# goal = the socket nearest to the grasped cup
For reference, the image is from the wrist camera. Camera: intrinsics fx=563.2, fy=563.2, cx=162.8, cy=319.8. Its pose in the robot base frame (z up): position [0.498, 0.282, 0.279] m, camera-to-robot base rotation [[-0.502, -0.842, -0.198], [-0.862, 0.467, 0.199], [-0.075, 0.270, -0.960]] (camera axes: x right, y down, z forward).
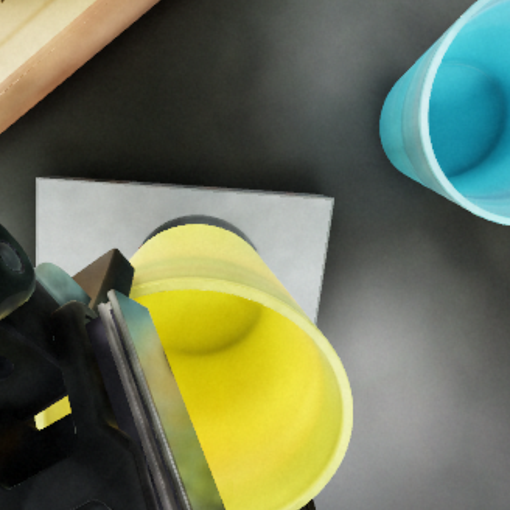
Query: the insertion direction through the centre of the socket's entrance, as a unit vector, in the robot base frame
[0.00, 0.00, -1.00]
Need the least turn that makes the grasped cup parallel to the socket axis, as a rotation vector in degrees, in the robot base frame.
[4, 9, 0]
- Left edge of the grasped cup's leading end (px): [124, 291]
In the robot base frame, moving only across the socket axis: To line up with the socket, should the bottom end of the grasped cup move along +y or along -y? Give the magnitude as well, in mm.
+y, 1.8 mm
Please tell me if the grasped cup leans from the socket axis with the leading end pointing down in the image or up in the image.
Up
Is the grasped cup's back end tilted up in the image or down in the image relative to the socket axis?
Down
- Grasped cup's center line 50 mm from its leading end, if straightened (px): [192, 329]
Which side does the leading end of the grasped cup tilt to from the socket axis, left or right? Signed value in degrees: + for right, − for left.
-1
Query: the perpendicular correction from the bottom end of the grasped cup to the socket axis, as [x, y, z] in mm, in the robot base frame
[-2.5, 1.8, 0.0]
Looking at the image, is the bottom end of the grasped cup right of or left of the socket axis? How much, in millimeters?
Right, 0.3 mm
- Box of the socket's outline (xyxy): [130, 214, 263, 343]
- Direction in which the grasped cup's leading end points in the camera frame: [0.06, -0.43, 0.90]
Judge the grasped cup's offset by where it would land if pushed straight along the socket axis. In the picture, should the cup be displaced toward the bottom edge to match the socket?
Yes
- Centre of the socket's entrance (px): [196, 281]
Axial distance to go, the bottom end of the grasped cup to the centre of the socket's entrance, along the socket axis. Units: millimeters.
Can't tell exactly from nearly end-on: probably 28 to 54 mm. A look from the side would settle it.
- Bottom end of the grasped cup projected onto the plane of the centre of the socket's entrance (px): [197, 274]
